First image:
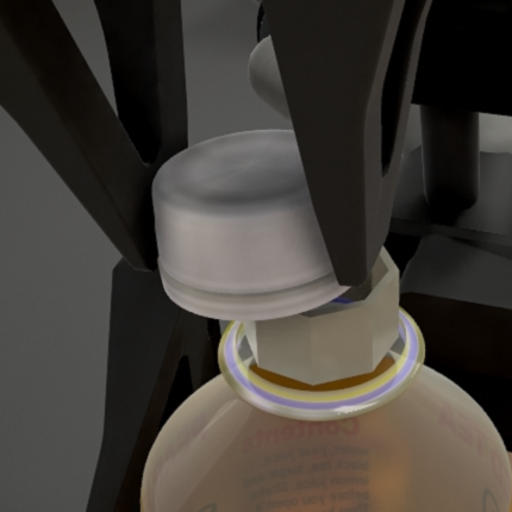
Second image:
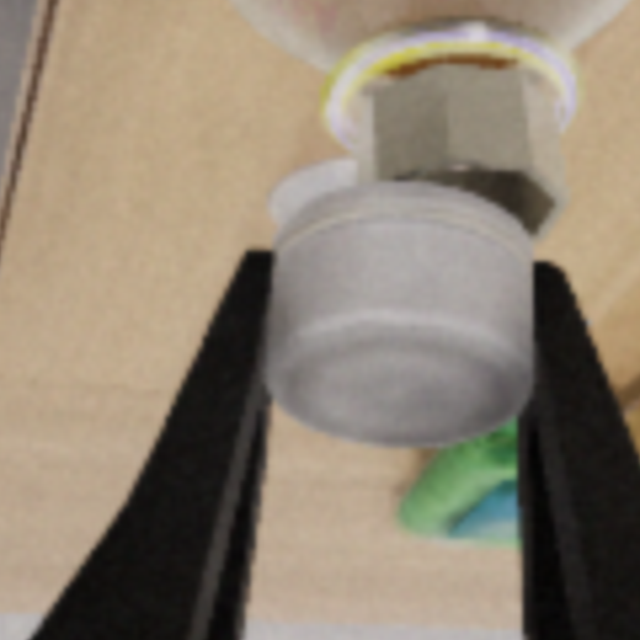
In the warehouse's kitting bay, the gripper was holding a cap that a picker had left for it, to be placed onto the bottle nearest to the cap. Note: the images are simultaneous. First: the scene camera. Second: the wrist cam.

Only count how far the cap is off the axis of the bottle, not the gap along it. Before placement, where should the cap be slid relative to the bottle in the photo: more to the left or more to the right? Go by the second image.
It should be slid more to the right.
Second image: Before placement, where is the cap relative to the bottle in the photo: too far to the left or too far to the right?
It's too far to the left.
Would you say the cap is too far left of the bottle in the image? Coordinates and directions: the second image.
Yes
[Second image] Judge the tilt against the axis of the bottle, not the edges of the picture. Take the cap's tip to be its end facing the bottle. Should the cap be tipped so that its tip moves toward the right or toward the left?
Its tip should move toward the left.
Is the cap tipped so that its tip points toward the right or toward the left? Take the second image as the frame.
Its tip points toward the right.
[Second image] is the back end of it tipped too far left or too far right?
left
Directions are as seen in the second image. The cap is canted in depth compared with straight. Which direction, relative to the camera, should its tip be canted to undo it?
Toward the camera
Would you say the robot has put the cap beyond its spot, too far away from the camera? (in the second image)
Yes
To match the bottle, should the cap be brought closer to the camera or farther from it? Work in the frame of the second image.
Closer
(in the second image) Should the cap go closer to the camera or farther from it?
Closer
